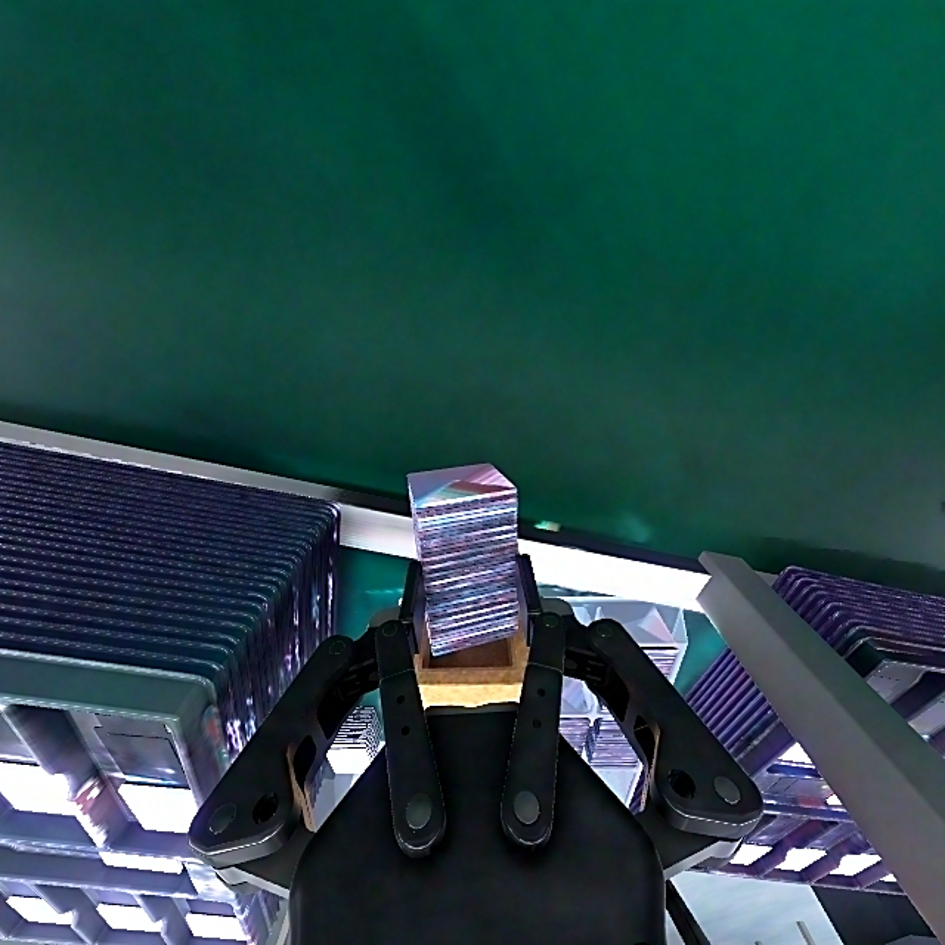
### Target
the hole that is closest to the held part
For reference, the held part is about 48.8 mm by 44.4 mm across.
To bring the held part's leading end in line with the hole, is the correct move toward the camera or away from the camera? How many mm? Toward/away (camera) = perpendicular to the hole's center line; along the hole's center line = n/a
toward, 5 mm

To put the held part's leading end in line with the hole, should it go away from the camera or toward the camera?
toward

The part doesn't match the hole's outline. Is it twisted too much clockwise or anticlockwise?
anticlockwise

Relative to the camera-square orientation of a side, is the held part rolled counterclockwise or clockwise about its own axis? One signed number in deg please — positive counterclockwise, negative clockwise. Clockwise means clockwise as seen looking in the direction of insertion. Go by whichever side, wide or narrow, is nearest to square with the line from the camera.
11

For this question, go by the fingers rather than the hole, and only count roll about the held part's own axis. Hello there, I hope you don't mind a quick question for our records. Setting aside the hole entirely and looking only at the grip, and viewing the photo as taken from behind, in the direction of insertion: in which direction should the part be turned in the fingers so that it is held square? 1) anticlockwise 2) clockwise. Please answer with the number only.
2

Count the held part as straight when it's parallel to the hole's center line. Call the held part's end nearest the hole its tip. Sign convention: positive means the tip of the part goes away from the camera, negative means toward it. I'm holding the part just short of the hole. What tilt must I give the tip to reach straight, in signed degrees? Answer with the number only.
7
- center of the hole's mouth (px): (467, 631)
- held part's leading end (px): (467, 617)
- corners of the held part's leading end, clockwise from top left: (422, 602), (494, 586), (519, 634), (433, 656)
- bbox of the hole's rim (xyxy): [421, 601, 513, 668]
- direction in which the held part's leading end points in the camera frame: [0.05, 0.94, 0.33]
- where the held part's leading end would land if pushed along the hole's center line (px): (467, 625)
